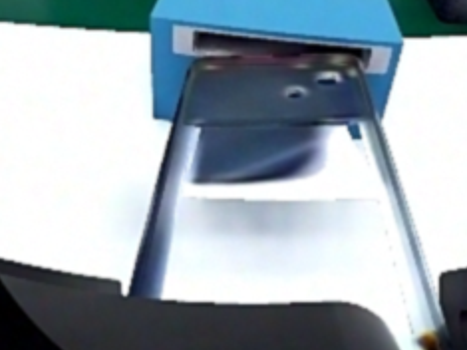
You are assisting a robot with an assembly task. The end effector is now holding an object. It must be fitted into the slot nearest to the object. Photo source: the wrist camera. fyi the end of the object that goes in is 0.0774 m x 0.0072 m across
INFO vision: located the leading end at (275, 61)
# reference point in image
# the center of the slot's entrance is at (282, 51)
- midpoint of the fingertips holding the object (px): (281, 312)
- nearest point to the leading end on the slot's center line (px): (282, 54)
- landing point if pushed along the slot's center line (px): (275, 58)

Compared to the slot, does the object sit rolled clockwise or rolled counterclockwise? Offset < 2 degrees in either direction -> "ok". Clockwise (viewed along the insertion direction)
counterclockwise

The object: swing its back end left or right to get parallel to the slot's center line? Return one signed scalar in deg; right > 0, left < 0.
-2

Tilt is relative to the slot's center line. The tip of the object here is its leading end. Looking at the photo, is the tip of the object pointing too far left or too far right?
It's pointing too far left.

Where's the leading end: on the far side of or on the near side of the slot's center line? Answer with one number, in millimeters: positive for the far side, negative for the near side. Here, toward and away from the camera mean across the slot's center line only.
4

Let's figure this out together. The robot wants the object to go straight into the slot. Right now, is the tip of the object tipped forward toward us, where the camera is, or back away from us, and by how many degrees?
Back away from us, 5 degrees.
